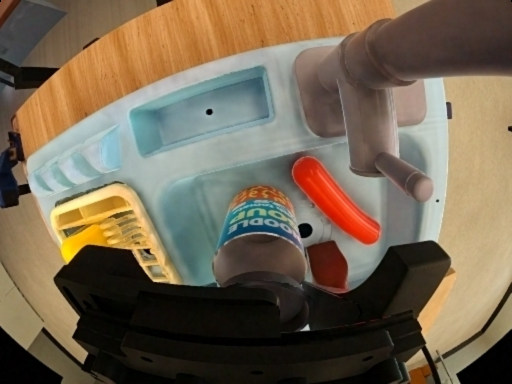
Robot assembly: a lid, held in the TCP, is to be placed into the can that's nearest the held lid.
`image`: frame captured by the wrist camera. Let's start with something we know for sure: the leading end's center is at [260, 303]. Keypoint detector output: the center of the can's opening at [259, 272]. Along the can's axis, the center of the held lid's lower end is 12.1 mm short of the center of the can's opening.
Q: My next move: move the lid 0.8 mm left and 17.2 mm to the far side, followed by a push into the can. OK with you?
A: No. That move goes the wrong way. Move the lid 0.8 mm left and 17.2 mm to the near side. Then push it straight in.
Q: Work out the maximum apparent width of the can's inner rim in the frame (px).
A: 92
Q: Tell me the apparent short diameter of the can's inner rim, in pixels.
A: 68
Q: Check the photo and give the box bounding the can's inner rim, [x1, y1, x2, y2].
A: [214, 233, 305, 301]
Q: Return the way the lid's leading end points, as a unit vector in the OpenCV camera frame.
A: [0.00, -0.37, 0.93]
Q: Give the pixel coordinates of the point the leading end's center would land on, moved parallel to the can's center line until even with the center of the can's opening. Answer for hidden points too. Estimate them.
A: [260, 290]
